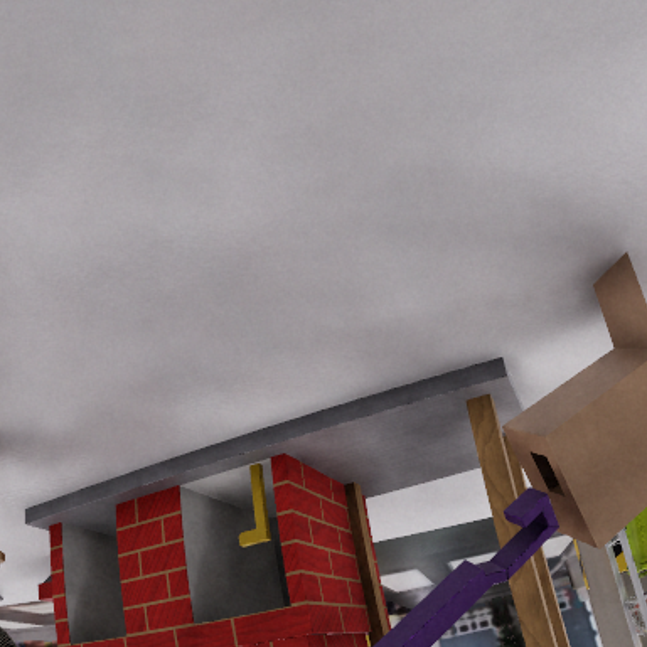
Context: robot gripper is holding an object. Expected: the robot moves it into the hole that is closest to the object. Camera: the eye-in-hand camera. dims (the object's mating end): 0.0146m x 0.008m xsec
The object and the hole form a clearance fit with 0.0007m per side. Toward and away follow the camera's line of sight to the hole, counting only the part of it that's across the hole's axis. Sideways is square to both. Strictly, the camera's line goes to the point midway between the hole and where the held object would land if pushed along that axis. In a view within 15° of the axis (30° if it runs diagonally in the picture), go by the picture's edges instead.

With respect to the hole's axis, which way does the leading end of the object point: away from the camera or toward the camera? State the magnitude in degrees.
away, 6°

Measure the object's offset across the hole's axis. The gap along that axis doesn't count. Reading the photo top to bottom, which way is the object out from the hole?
Toward the bottom

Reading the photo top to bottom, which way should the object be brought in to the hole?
Toward the top

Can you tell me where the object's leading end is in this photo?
(544, 506)

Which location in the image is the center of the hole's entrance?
(547, 474)

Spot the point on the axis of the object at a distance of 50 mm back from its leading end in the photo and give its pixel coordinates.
(431, 618)

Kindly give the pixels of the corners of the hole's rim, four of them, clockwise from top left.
(529, 451), (546, 456), (565, 496), (549, 491)

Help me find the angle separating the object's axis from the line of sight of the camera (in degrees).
63°

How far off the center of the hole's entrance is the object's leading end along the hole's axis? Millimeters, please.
8.8 mm

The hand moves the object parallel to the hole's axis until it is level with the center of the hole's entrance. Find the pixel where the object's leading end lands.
(565, 490)
